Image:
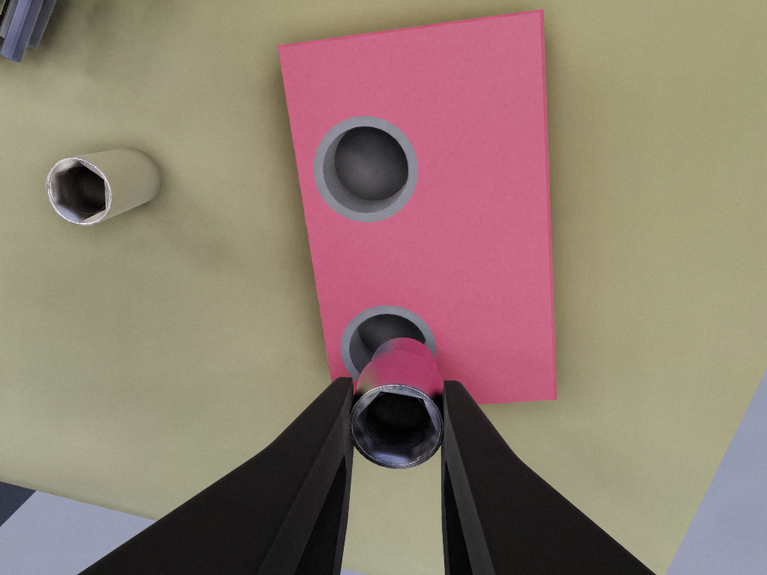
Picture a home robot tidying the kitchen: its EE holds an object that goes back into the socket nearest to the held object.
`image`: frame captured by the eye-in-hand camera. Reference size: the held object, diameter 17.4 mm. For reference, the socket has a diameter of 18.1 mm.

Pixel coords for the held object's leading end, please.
(403, 367)
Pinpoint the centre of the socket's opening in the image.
(388, 350)
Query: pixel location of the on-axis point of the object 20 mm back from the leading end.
(397, 414)
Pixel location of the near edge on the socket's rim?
(393, 314)
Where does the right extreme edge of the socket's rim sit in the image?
(427, 357)
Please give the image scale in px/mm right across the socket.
4.3
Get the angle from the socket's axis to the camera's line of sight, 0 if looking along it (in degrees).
24.7°
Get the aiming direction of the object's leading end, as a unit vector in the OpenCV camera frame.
[0.09, -0.31, 0.95]
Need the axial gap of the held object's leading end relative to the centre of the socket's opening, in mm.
8 mm
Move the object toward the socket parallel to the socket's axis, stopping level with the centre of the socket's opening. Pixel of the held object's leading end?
(405, 351)
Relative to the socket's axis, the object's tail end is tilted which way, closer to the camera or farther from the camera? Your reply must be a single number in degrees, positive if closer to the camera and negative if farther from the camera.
0.0
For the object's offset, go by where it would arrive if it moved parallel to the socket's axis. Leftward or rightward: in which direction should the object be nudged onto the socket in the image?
Leftward
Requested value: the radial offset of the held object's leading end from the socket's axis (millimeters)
4 mm
